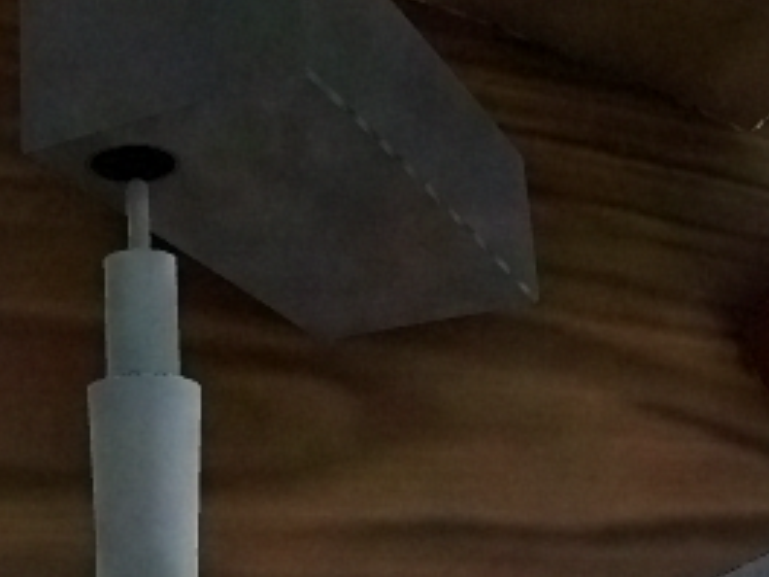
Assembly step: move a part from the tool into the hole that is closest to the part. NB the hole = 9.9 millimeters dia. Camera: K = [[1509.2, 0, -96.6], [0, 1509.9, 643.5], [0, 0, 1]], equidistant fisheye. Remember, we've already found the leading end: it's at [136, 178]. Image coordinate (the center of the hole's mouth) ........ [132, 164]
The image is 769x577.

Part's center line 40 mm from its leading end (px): [146, 515]
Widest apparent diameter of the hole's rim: 84 px
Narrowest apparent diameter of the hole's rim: 36 px
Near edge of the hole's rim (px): [132, 145]
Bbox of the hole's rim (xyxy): [90, 145, 175, 181]
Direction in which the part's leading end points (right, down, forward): [0.00, -1.00, 0.05]
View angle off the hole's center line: 65°
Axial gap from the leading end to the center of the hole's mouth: 1.0 mm
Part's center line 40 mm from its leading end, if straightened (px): [145, 510]
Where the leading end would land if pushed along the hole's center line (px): [136, 170]
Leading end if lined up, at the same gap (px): [133, 172]
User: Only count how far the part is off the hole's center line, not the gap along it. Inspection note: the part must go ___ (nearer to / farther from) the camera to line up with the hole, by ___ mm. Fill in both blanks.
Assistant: Nearer to, 1.8 mm
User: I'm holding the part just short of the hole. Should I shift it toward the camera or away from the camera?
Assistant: I should shift it toward the camera.
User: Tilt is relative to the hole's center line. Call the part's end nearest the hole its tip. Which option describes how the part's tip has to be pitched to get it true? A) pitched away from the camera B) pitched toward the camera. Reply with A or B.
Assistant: A
